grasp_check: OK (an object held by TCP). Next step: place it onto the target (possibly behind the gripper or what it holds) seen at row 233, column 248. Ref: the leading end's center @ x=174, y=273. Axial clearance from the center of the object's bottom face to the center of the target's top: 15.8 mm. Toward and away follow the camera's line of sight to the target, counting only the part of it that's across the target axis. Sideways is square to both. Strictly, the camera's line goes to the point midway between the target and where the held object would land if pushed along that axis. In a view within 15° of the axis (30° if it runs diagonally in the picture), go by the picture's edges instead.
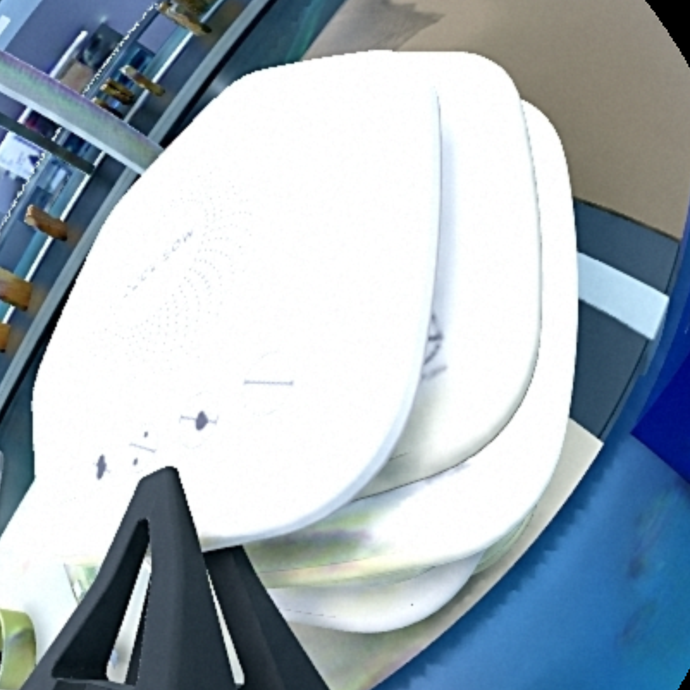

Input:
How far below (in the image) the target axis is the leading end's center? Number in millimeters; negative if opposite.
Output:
33.8

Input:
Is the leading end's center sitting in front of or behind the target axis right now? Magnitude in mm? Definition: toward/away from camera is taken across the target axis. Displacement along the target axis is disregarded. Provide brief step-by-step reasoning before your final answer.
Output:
Leading end at x=174, y=273, target at x=248, y=233
Gap along the axis ≈ 15.8 mm
Pushed straight on, it lands at x=201, y=289
Its miss has a component of 6.7 px away from the viewer
Scale that way ≈ 1.1 px/mm
Offset = 6.7 / 1.1 = 6.1 mm
=> 6.1 mm behind

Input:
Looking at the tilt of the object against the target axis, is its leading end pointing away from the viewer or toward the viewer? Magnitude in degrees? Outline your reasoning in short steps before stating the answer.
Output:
If it were straight, the object would be seen about 65° from end-on
It's seen about 66° from end-on
Its rear end leans 66 - 65 = 1° away from the viewer, so its leading end points toward the viewer
=> 1 degree toward
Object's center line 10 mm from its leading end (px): x=157, y=262
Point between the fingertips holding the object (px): x=174, y=477
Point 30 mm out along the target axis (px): x=198, y=195
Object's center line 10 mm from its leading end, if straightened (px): x=157, y=262
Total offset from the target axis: 34.3 mm
